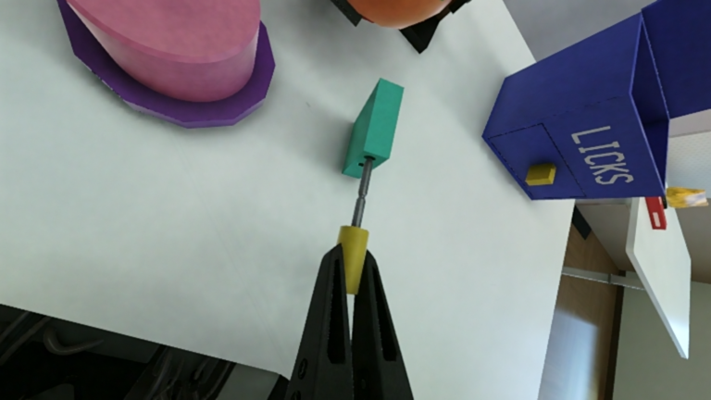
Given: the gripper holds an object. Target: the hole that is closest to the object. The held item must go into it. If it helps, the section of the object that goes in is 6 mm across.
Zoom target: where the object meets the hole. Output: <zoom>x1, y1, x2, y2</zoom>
<zoom>320, 130, 420, 230</zoom>
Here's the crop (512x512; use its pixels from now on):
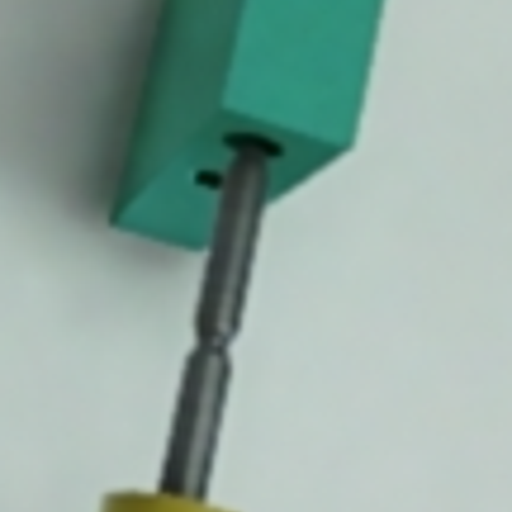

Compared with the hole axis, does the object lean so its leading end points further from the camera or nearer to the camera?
Further

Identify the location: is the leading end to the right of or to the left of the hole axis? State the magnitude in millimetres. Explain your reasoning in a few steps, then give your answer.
Leading end at [252, 150], hole at [253, 145]
Gap along the axis ≈ 1.0 mm
Pushed straight in, it lands at [254, 143]
Its miss has a component of 0.4 px to the right
Scale that way ≈ 7.69 px/mm
Offset = 0.4 / 7.69 = 0.1 mm
Answer: Right, 0.1 mm

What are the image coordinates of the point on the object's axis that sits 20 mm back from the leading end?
[223, 292]

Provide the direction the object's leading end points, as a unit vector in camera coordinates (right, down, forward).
[0.20, -0.94, 0.28]

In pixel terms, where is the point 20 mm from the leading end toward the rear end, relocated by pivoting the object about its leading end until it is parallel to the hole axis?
[219, 297]
